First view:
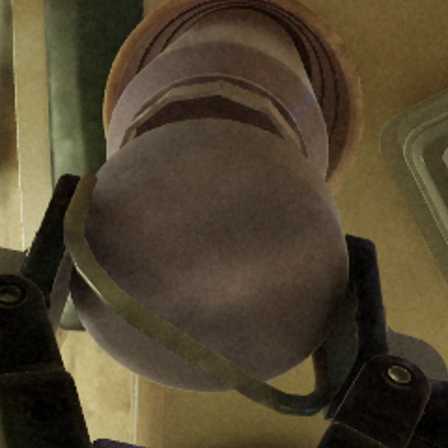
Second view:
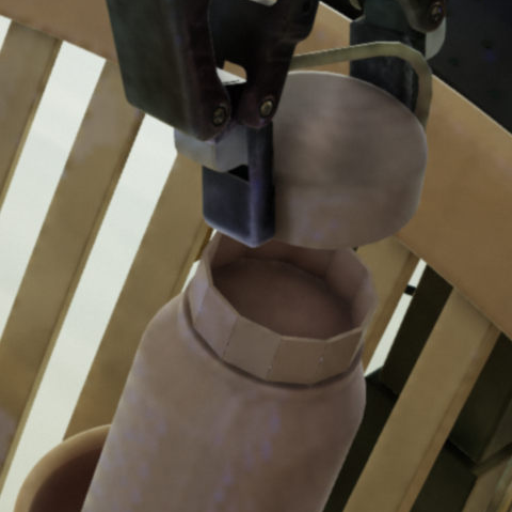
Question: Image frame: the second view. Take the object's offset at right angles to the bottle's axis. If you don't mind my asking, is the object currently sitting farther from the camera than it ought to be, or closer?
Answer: closer

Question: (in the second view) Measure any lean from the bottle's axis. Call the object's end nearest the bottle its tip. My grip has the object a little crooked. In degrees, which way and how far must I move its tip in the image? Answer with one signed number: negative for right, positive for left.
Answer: 10°

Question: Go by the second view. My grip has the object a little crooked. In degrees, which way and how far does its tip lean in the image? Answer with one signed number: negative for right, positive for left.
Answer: -10°

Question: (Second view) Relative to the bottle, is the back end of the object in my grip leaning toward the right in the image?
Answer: No

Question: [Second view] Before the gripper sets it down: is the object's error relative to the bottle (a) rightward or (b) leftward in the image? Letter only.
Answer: b

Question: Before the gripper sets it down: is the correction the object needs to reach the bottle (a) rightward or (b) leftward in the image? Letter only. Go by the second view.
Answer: a
